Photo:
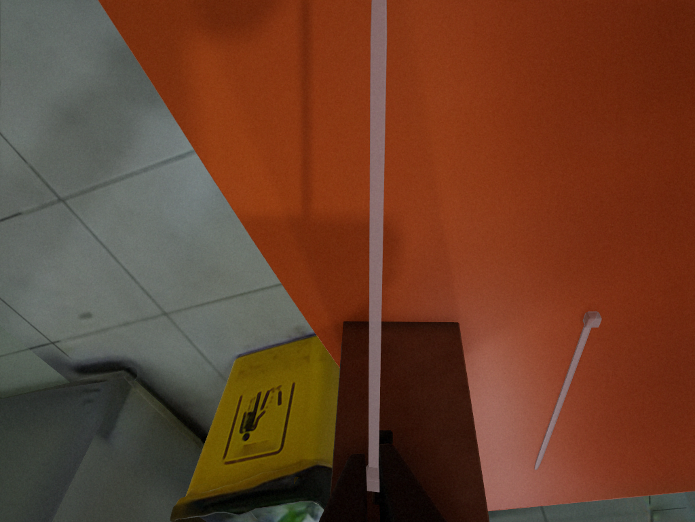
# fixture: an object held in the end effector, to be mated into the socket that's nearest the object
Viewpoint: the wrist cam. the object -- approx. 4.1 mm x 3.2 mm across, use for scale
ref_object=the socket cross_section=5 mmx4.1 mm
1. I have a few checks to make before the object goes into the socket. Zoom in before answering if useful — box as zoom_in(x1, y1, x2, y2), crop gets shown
zoom_in(270, 350, 440, 520)
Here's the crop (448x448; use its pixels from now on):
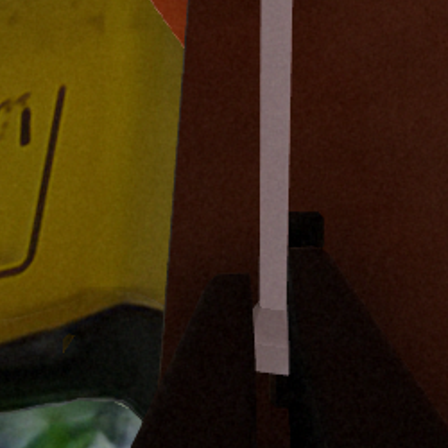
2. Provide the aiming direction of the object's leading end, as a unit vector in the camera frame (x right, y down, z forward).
[0.02, 0.87, 0.49]
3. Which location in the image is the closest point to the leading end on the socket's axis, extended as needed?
[298, 324]
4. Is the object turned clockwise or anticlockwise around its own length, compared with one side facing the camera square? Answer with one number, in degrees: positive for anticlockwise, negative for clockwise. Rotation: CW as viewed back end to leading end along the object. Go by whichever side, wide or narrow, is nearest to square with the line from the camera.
-6
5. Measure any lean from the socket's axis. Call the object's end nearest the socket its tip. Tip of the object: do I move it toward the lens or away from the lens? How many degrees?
Away from the lens, 12°
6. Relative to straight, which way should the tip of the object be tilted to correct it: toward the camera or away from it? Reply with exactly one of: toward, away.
away
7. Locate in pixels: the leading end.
[270, 360]
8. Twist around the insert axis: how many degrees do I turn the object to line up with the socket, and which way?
6°, counterclockwise
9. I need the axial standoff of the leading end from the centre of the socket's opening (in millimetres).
11 mm
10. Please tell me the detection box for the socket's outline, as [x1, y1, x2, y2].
[269, 360, 327, 409]
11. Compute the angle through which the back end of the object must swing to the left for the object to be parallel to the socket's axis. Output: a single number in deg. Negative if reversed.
1
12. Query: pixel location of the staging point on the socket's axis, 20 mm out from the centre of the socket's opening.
[298, 272]
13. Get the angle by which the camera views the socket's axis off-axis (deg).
24°
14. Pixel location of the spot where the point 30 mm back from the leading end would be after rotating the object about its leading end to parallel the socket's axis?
[266, 154]
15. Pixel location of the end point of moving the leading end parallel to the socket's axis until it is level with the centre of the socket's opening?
[272, 419]
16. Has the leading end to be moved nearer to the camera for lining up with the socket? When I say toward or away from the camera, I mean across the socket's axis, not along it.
no
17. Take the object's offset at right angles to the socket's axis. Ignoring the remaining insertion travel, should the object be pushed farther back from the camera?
Yes.
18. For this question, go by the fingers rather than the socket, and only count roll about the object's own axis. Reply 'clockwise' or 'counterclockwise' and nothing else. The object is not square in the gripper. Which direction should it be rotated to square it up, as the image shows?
counterclockwise
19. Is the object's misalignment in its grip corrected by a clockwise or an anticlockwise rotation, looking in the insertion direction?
Anticlockwise
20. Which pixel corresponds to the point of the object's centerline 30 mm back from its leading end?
[274, 82]
